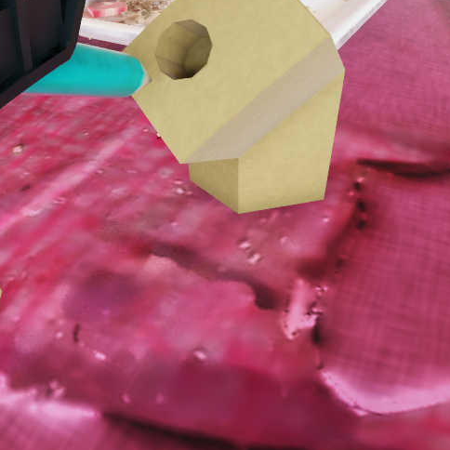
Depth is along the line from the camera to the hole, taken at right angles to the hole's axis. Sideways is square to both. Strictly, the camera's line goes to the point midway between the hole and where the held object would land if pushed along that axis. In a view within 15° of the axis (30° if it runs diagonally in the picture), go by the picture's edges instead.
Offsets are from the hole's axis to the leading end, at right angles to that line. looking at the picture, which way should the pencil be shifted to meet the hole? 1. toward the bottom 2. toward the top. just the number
2
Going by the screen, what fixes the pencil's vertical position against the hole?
Bring it higher
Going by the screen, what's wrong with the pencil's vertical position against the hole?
It's low
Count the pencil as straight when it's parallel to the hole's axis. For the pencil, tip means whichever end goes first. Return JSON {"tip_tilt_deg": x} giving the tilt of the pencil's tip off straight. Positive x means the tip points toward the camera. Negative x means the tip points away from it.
{"tip_tilt_deg": -2}
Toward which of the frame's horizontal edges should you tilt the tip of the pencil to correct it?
Toward the bottom edge
